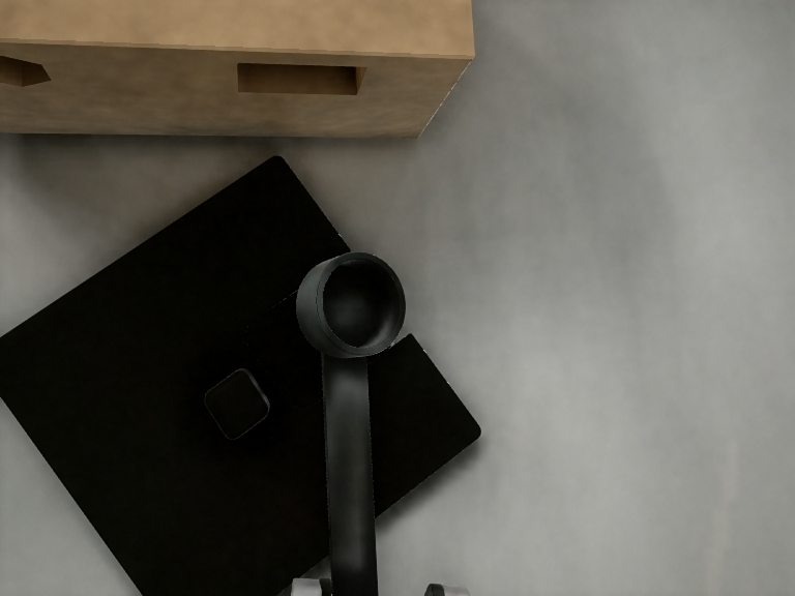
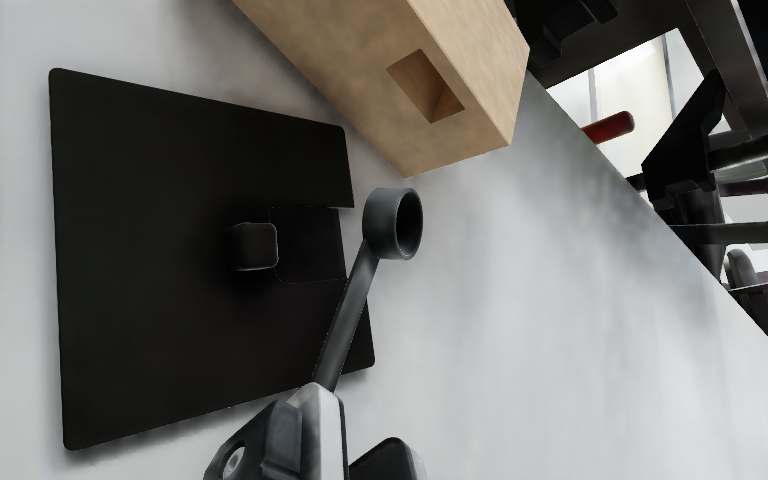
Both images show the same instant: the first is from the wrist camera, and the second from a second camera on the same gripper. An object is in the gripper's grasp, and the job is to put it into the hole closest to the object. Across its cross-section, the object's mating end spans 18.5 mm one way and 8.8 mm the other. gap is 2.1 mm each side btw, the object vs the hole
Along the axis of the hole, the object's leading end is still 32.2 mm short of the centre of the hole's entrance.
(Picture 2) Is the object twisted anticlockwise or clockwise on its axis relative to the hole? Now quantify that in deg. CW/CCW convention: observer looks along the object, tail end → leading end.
clockwise, 19.6°
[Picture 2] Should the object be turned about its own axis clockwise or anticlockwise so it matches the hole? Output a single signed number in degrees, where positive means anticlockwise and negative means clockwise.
19.6
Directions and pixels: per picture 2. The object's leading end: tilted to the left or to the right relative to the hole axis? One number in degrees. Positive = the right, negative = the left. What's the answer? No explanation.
-0.3
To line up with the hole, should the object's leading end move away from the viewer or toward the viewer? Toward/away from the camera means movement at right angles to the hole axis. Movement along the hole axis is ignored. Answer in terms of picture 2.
toward
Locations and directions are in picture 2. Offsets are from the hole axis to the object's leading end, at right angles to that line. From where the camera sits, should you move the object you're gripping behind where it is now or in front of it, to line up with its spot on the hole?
In front
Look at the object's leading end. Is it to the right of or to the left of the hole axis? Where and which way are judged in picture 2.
right
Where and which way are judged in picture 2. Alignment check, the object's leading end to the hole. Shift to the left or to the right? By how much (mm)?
left, 4.0 mm
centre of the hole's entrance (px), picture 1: [300, 80]
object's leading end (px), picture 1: [348, 255]
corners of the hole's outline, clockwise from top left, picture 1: [237, 62], [367, 67], [356, 95], [237, 92]
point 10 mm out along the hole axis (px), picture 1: [303, 132]
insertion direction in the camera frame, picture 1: [-0.05, -0.99, 0.11]
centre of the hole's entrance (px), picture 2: [425, 89]
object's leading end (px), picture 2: [403, 194]
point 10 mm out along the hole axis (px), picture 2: [417, 112]
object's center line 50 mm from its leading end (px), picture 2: [342, 378]
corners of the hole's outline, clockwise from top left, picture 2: [384, 68], [420, 47], [465, 109], [430, 124]
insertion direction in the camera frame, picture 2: [0.29, -0.83, 0.48]
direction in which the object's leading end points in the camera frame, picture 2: [0.28, -0.83, 0.47]
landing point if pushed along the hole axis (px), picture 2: [431, 112]
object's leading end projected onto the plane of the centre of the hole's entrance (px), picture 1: [340, 88]
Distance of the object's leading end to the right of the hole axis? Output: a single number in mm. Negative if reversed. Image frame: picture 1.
7.4
